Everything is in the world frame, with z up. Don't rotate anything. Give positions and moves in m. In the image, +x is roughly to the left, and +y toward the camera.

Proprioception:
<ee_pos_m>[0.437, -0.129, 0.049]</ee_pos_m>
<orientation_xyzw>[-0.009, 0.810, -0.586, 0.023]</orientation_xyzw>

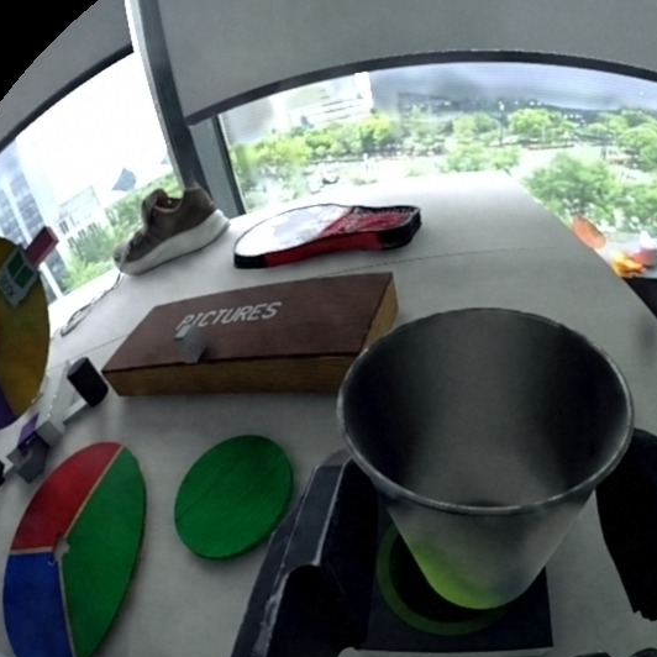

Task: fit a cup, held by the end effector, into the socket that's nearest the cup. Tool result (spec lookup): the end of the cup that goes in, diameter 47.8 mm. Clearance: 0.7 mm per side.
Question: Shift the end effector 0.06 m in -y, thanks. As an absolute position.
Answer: [0.437, -0.189, 0.049]

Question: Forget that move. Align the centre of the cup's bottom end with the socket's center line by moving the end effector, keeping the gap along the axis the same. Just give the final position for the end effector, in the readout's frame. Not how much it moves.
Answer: [0.449, -0.129, 0.049]
